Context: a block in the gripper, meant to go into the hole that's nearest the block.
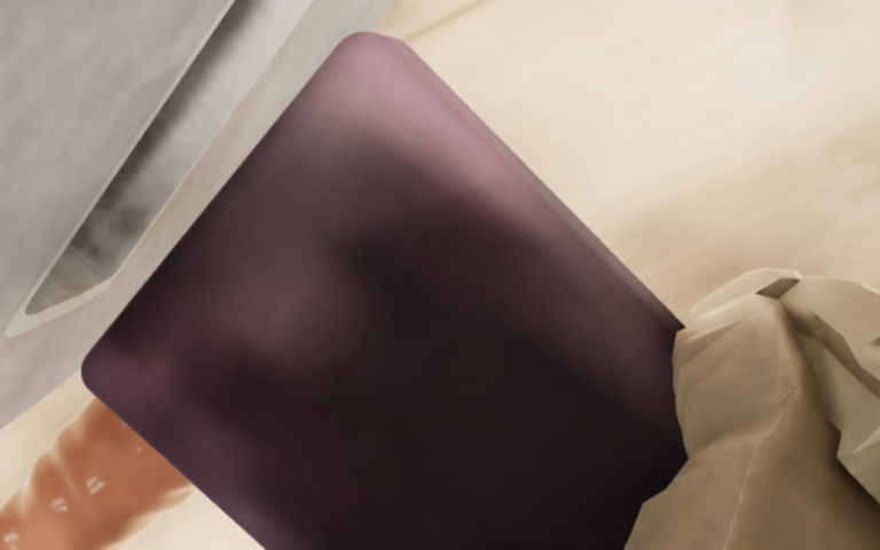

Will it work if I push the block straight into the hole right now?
No. Tilt the block's tail end 5 degrees toward the top of the picture, pivoting on its leading end. Twist it 7 degrees clockwise, as seen from its tail end. Shift the block 4 mm toward the top of the picture and 3 mm further from the camera. Then slide it straight in.

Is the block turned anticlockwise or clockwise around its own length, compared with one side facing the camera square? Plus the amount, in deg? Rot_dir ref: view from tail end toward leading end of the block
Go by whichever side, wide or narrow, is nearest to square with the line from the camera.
28 degrees anticlockwise
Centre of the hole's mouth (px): [184, 133]
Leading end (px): [228, 203]
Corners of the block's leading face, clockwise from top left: [349, 19], [395, 32], [152, 320], [64, 372]
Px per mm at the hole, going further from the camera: 2.5

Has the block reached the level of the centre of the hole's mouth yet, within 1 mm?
No
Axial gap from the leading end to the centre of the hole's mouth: 11 mm
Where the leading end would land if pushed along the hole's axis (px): [159, 148]
